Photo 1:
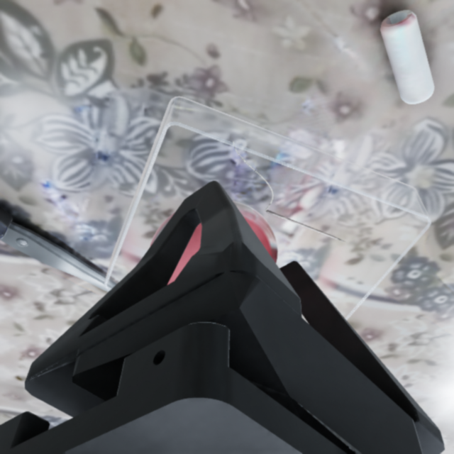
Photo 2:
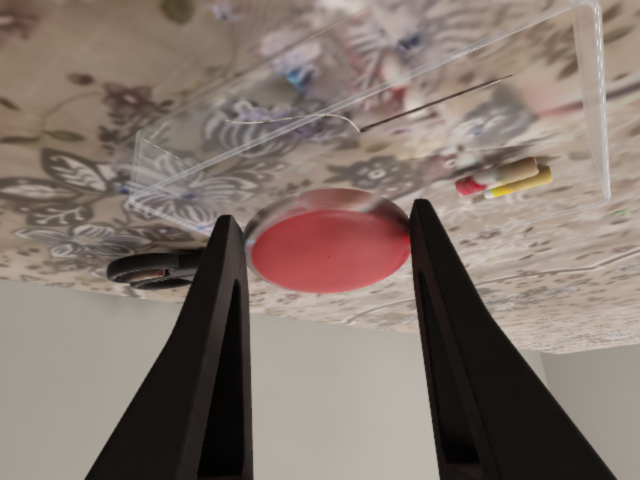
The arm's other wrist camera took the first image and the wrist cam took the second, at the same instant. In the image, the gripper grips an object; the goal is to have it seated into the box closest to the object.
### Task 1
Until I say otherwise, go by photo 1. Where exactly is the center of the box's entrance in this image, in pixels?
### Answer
[258, 256]
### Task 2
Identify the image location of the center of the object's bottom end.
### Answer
[212, 253]
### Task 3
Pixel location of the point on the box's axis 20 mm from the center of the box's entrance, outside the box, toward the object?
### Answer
[260, 294]
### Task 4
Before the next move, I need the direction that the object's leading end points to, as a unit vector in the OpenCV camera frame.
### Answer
[-0.16, -0.53, 0.83]
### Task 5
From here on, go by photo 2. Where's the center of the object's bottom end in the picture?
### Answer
[327, 239]
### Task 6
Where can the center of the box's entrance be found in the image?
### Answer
[385, 201]
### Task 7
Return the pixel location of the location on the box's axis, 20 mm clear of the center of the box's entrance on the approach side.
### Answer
[394, 273]
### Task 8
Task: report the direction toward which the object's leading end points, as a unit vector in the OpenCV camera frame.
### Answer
[-0.06, -0.83, 0.55]
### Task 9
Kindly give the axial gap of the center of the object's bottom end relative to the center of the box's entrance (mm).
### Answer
5.9 mm
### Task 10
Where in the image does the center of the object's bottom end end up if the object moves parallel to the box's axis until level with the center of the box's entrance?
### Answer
[325, 220]
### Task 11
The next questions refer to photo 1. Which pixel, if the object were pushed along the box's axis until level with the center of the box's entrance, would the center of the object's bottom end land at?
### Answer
[213, 243]
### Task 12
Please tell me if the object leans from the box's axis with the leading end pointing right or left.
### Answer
left
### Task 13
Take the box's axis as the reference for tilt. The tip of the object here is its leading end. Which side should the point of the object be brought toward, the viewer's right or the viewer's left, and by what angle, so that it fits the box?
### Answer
The viewer's right, 10°
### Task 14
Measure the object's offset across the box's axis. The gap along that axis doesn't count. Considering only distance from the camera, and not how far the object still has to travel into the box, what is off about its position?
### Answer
It is too close to the camera
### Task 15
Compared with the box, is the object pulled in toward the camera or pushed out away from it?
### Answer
Pulled in
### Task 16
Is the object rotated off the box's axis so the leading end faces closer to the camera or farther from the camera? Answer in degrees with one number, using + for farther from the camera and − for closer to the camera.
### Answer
7
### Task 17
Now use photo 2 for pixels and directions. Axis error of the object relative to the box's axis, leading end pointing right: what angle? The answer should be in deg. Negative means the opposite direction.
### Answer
-1
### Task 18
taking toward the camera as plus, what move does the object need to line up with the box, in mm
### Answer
+8.4 mm
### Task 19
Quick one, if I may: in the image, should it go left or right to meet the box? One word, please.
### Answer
right
